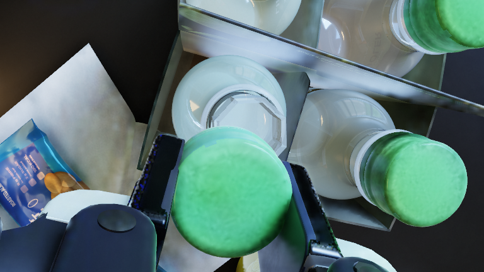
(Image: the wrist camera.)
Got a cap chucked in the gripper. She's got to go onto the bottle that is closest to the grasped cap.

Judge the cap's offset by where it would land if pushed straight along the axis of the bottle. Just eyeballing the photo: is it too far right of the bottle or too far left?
It's too far left.
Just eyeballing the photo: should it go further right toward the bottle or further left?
It should go further right.
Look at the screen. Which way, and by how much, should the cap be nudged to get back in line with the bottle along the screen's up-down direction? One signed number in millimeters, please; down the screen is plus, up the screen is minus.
-8.8 mm
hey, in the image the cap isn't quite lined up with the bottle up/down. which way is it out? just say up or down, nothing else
down
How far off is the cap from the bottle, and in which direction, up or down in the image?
8.8 mm down
